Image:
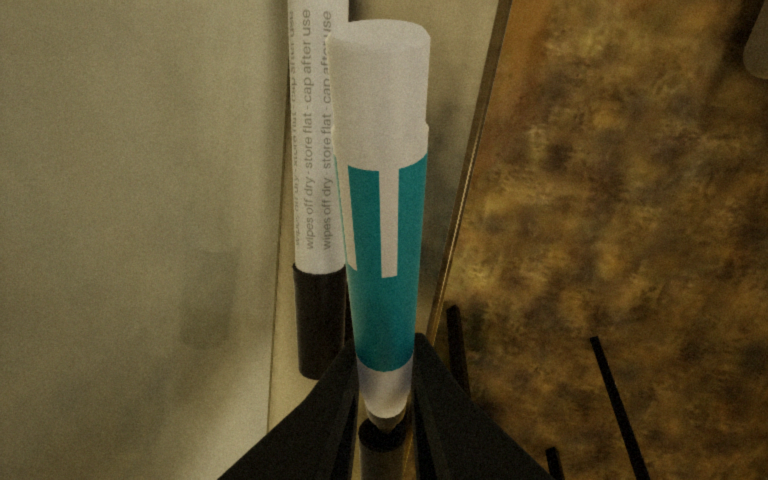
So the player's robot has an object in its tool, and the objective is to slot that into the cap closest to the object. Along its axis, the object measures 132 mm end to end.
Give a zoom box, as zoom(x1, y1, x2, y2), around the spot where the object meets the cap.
zoom(320, 340, 460, 480)
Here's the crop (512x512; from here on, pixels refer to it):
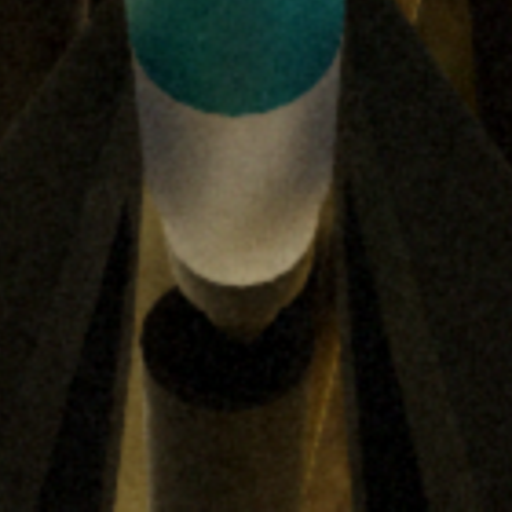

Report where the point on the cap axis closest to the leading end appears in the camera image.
(227, 328)

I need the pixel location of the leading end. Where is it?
(242, 332)

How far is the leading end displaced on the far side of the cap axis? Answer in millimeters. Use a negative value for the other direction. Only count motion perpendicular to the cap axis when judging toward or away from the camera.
-0.5

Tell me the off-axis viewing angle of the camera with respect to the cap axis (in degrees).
45 degrees

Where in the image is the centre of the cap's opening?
(227, 337)

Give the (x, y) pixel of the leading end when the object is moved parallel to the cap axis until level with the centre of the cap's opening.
(242, 342)

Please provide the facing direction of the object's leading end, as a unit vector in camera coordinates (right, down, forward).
[0.01, 0.74, 0.67]

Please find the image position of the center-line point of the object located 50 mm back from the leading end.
(236, 64)

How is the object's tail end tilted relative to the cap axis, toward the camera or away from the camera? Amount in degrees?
Toward, 24 degrees

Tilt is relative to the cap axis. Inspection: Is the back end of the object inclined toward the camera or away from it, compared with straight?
The back end is inclined 24° toward the camera.

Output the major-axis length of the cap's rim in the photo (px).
141 px

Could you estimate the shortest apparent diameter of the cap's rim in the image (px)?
112 px

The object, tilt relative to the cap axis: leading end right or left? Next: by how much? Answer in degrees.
Right, 1 degree

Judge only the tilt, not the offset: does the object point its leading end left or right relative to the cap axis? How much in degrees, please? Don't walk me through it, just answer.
Right, 1 degree
